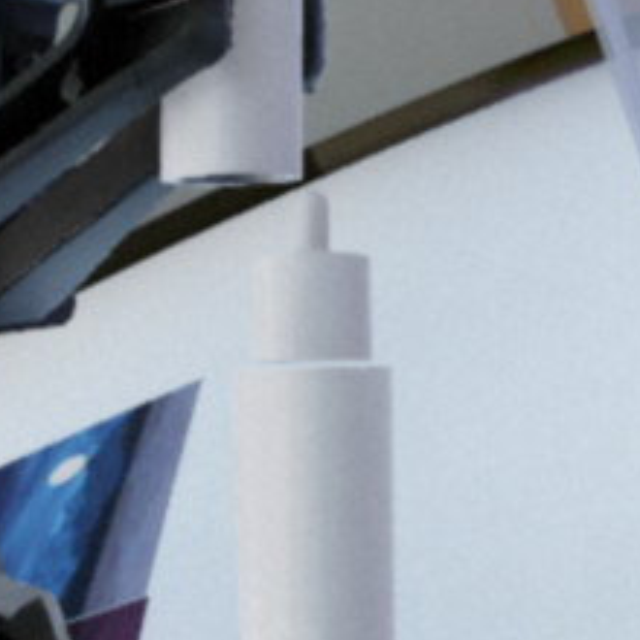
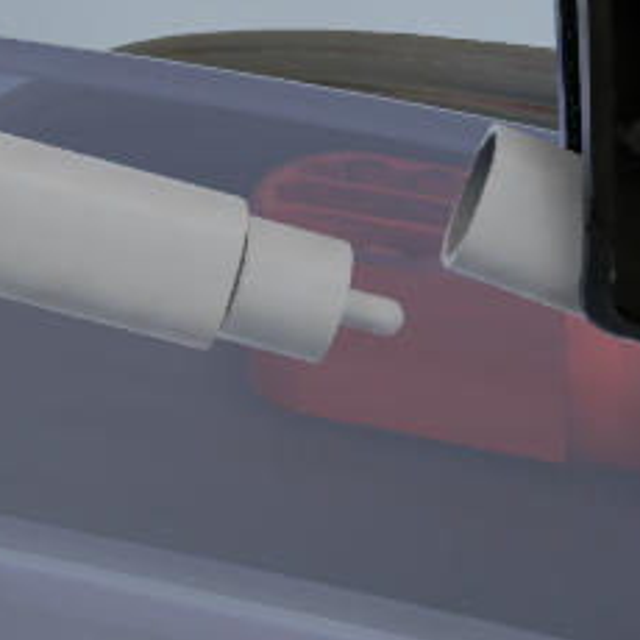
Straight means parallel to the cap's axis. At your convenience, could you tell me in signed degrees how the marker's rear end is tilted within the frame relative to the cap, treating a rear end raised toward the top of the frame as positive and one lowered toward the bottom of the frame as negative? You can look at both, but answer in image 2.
-5°
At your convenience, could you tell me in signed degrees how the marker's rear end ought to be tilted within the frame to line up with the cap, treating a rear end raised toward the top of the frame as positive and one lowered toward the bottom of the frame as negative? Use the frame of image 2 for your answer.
+5°
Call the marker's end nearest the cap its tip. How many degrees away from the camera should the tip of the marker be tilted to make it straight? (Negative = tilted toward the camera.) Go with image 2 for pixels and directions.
-6°
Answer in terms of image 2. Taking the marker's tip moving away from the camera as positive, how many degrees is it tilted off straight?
6°
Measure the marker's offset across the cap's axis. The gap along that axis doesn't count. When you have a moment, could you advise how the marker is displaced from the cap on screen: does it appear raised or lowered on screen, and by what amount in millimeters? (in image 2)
Lowered, 11.8 mm
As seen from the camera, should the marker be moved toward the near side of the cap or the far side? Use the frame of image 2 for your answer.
far
